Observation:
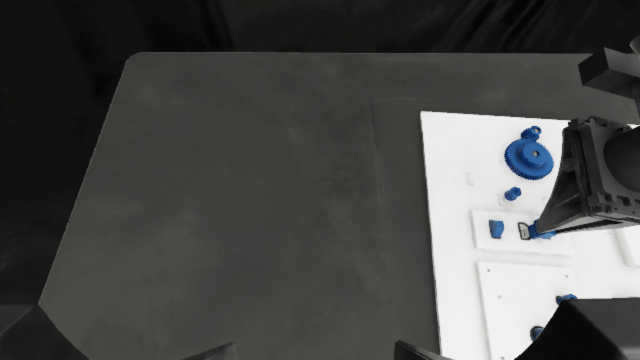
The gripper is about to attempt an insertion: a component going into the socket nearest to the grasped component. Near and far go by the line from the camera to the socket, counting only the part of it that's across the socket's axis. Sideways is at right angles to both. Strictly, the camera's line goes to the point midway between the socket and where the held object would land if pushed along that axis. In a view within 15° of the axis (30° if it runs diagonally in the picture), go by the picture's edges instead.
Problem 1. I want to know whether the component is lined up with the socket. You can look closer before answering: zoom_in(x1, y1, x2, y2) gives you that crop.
zoom_in(480, 180, 580, 280)
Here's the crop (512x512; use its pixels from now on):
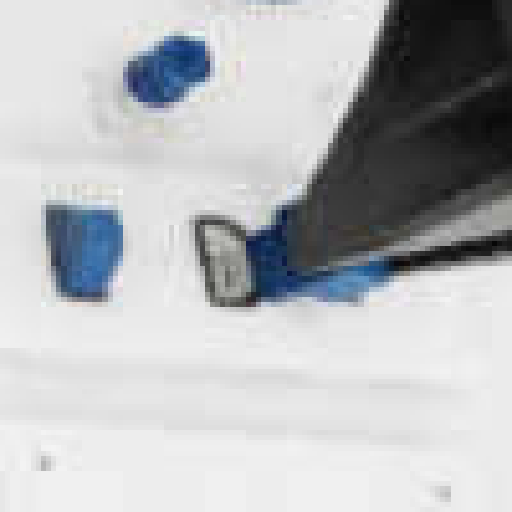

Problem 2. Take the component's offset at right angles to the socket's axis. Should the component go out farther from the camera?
No

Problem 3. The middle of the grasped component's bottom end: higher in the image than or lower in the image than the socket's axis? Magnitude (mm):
5.5 mm lower

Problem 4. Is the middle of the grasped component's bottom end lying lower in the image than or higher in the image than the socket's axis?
lower

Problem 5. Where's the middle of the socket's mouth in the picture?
(229, 262)

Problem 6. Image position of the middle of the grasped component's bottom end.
(264, 272)

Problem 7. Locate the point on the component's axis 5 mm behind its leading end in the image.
(281, 265)

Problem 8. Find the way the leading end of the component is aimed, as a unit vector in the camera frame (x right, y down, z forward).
[-0.24, 0.48, 0.85]

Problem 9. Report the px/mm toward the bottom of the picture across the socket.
4.6

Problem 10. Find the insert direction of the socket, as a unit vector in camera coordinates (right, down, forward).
[-0.01, 0.44, 0.90]

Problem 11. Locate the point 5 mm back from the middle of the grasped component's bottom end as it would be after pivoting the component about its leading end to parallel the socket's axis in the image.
(277, 266)

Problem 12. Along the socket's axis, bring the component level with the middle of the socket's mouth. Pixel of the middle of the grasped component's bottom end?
(260, 274)

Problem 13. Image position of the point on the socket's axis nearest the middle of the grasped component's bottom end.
(233, 260)
